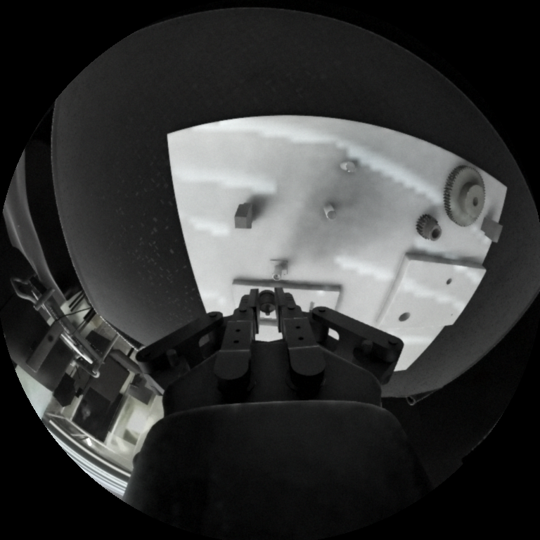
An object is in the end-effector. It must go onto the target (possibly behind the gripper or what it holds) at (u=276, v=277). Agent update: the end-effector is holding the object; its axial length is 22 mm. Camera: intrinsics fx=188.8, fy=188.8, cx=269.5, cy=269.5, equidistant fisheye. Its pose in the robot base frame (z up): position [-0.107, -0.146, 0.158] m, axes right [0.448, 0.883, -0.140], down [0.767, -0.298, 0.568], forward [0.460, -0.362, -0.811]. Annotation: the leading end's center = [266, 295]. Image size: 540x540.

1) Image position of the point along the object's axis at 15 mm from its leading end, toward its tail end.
[267, 308]
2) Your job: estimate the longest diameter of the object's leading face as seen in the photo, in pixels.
17
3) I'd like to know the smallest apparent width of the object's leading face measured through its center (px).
12
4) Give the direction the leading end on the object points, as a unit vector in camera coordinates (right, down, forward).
[-0.04, -0.58, 0.81]
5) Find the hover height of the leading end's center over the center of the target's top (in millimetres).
20.1
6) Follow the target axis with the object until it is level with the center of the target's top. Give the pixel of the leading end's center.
[270, 281]
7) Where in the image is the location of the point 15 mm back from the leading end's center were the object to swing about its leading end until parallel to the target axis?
[264, 307]
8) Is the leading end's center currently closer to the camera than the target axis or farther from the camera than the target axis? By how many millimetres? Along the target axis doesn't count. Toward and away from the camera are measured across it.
6.4 mm farther
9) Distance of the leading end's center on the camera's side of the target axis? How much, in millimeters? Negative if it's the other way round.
-6.4
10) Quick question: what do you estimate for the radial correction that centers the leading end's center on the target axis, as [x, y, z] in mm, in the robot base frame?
[-2.1, 8.0, 0.0]
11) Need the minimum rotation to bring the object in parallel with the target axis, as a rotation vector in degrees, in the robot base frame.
[9, -5, 0]
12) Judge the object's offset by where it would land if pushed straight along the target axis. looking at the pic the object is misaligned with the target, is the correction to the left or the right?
to the right
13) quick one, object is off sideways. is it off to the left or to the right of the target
to the left
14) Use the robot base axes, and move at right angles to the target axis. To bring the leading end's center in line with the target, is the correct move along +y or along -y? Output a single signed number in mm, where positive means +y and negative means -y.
+8.0
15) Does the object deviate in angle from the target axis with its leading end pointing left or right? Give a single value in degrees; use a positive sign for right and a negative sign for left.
-10.4
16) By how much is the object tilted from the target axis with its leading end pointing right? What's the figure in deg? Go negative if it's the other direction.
-10.4
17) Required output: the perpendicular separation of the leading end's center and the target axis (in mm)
8.3
